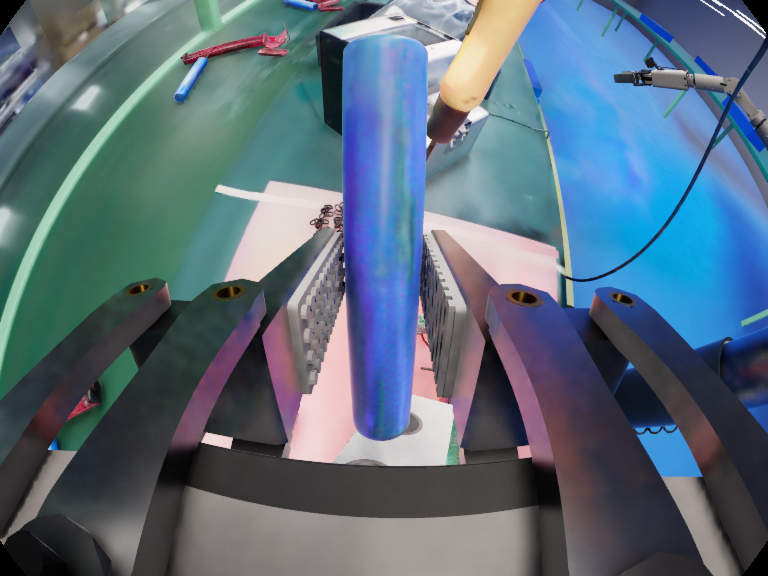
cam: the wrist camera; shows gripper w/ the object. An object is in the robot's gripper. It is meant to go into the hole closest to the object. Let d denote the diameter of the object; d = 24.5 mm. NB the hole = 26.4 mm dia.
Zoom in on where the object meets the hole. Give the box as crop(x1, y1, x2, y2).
crop(230, 220, 570, 560)
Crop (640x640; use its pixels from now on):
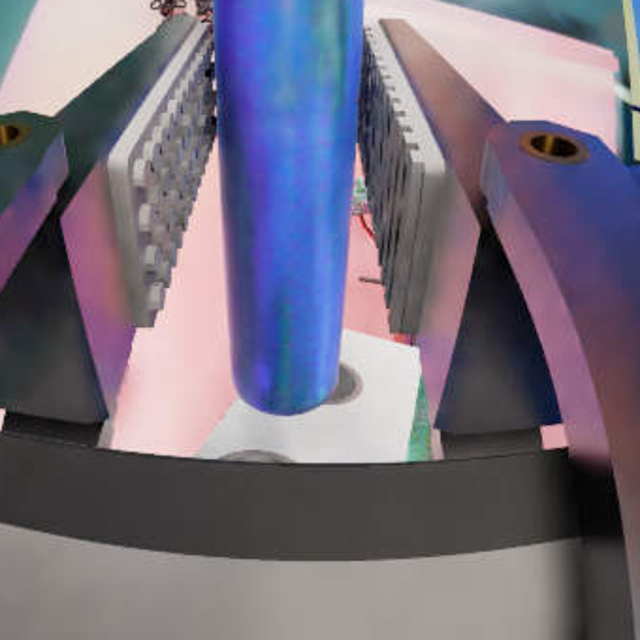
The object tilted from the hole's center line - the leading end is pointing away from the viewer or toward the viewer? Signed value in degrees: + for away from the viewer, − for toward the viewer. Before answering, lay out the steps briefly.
If it were straight, the object would be seen about 56° from end-on
It's seen about 42° from end-on
Its rear end leans 56 - 42 = 14° toward the viewer, so its leading end points away from the viewer
Answer: 14
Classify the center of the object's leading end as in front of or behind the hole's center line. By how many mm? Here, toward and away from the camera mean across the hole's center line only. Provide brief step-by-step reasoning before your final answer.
Leading end at (284, 381), hole at (263, 488)
Gap along the axis ≈ 33.7 mm
Pushed straight in, it lands at (261, 480)
Its miss has a component of 8.3 px away from the viewer
Scale that way ≈ 2.54 px/mm
Offset = 8.3 / 2.54 = 3.3 mm
Answer: Behind, 3.3 mm
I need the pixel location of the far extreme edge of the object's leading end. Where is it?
(290, 346)
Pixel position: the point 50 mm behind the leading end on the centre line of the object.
(286, 200)
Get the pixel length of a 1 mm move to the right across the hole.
3.9
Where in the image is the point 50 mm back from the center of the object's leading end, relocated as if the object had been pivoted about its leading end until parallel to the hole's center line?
(328, 180)
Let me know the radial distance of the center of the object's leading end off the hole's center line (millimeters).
3.4 mm
